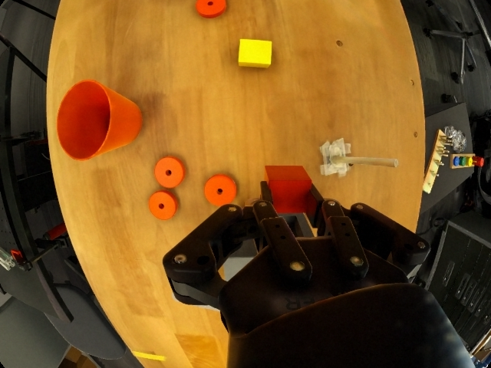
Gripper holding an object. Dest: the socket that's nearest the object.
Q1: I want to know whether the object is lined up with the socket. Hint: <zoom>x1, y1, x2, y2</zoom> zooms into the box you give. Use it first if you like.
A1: <zoom>220, 130, 360, 270</zoom>
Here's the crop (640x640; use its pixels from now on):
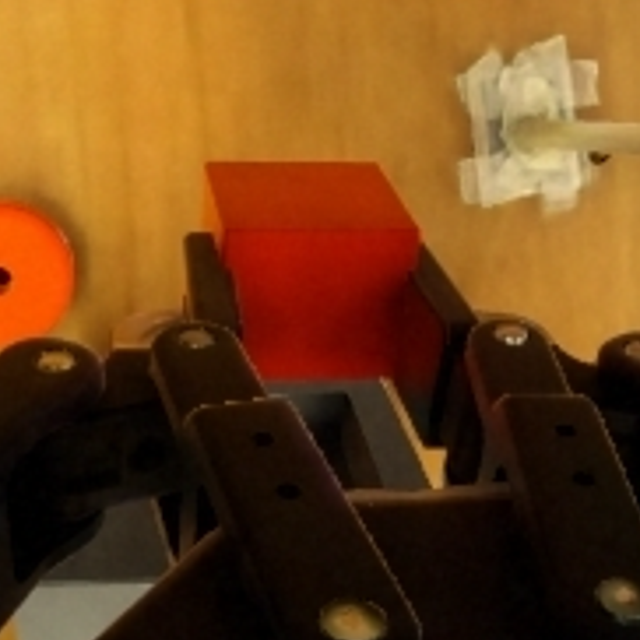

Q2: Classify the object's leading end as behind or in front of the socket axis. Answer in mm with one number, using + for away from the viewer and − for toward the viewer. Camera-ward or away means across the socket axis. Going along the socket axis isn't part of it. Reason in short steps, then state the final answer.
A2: Leading end at x=295, y=334, socket at x=284, y=441
Gap along the axis ≈ 32.3 mm
Pushed straight in, it lands at x=281, y=471
Its miss has a component of 29.8 px toward the viewer
Scale that way ≈ 2.91 px/mm
Offset = 29.8 / 2.91 = 10.2 mm
Answer: -10.2

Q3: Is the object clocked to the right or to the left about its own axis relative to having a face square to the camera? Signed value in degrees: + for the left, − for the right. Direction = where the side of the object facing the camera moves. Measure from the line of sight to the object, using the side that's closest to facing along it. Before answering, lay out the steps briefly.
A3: Across its leading end, its midline runs from x=205, y=334 to x=383, y=332
Square to the camera, that would run from x=205, y=325 to x=385, y=342
So it's rolled about 12° to the right
Answer: -12

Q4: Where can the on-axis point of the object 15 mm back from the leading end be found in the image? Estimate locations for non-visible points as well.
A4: x=302, y=260

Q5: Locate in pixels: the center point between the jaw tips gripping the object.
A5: x=300, y=281

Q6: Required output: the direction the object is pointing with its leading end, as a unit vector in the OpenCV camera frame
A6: [0.01, 0.91, 0.42]
